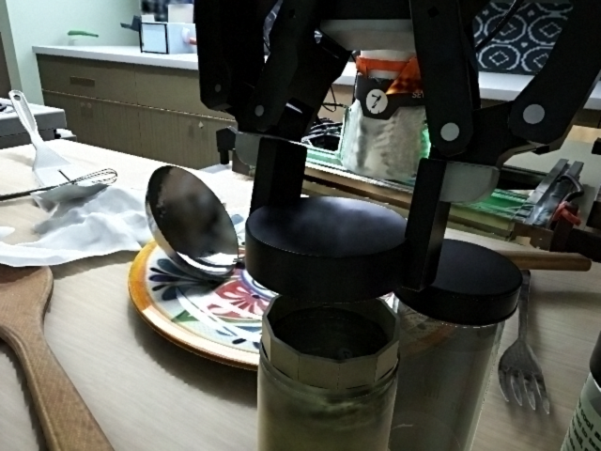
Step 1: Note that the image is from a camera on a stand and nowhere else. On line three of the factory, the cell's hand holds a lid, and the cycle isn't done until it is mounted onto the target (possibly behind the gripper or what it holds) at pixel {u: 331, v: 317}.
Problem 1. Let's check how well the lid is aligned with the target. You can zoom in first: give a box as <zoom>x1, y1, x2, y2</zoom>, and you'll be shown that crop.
<zoom>140, 150, 420, 430</zoom>
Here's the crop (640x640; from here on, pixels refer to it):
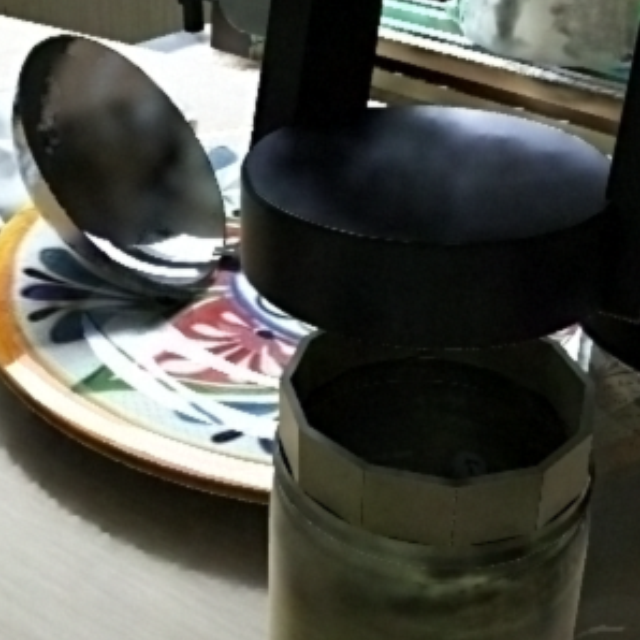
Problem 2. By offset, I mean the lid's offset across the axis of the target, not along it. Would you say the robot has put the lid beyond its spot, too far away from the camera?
Yes
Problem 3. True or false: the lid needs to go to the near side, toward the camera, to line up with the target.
True
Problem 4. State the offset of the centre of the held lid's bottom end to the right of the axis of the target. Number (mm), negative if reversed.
-3.0
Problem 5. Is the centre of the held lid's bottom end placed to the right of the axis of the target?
no
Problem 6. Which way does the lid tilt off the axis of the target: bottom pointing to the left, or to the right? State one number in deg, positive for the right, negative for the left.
1
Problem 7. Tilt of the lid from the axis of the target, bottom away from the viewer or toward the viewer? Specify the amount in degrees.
toward, 1 deg
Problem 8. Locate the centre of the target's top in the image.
(438, 381)
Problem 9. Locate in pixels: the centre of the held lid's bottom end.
(427, 253)
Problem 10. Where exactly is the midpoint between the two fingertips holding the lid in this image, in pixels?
(447, 274)
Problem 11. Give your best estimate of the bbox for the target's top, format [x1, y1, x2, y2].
[280, 304, 595, 486]
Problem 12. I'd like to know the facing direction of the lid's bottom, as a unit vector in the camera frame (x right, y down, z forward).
[-0.02, 0.93, 0.37]
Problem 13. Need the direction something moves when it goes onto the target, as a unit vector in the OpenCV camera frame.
[-0.04, 0.92, 0.39]
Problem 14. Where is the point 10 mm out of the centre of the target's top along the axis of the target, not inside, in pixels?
(443, 320)
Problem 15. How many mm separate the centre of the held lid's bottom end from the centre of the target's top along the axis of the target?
19.3 mm
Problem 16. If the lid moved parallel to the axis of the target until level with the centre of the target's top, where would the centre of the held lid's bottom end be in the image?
(418, 372)
